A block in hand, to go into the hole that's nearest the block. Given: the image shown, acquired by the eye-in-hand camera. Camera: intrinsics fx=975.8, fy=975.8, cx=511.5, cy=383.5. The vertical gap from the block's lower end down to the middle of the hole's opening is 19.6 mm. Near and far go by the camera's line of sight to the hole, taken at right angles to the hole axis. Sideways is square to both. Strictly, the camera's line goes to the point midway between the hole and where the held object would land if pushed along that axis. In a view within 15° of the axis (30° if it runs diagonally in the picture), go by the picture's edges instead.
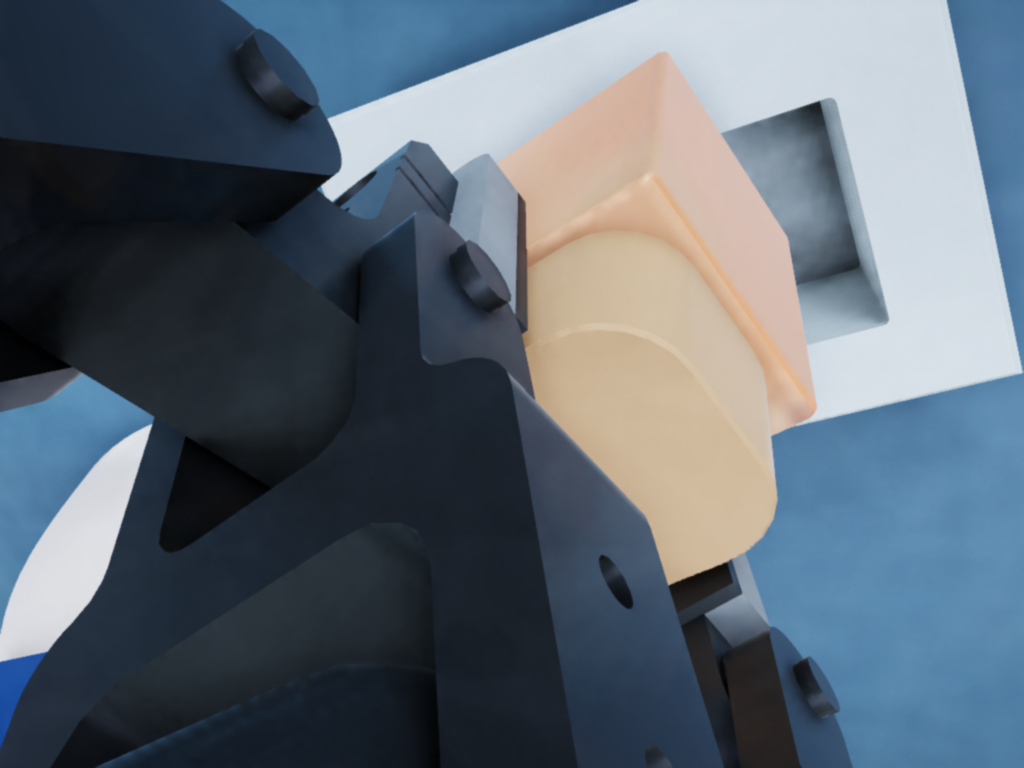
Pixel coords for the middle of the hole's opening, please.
[646, 277]
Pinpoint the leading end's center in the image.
[535, 268]
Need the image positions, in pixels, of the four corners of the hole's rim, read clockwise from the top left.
[416, 233], [834, 95], [890, 323], [490, 426]
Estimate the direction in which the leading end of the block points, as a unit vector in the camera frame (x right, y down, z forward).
[0.15, -0.56, 0.82]
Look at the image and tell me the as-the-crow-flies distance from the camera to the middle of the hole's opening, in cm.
15.7 cm
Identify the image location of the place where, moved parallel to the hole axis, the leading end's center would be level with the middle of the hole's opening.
[556, 236]
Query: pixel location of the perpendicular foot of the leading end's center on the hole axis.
[636, 313]
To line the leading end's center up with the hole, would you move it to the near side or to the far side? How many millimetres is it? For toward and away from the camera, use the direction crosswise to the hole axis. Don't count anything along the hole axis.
0 mm
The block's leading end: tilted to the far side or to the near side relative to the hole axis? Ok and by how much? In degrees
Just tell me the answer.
10.8 deg to the near side
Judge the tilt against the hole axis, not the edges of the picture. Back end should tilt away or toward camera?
toward
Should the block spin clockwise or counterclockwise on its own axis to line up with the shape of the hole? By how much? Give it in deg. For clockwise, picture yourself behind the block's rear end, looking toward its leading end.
15.2 deg clockwise
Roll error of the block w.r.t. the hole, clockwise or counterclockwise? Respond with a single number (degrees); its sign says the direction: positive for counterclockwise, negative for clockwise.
15.2
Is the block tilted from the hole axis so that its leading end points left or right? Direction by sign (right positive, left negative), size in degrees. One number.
-6.5
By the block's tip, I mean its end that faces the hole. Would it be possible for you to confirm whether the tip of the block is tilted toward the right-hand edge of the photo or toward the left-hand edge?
It is tilted toward the left-hand edge.
